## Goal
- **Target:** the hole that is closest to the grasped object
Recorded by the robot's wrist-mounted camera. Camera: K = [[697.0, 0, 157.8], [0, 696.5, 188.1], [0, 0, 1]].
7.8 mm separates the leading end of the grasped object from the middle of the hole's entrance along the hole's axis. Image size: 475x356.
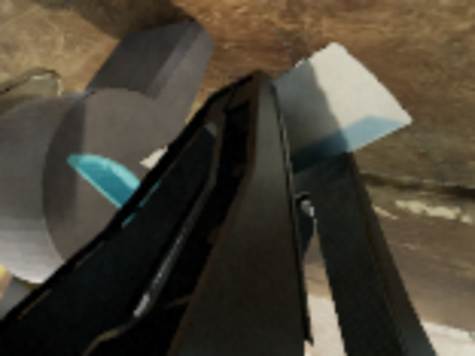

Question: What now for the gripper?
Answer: Tilt the grasped object's tail end 21 degrees down in the image, pivoting on its leading end. Shift the grasped object 9 mm closer to the camera. Then slide it straight in.
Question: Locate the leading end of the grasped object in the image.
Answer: (179, 187)
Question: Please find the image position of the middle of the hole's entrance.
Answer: (125, 190)
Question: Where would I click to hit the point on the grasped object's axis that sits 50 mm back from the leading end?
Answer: (374, 80)
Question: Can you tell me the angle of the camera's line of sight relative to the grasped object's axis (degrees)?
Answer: 50 degrees
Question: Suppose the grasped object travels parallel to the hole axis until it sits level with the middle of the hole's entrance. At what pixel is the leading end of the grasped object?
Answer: (154, 187)
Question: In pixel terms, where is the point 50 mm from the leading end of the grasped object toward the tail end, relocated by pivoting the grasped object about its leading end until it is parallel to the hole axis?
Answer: (394, 186)
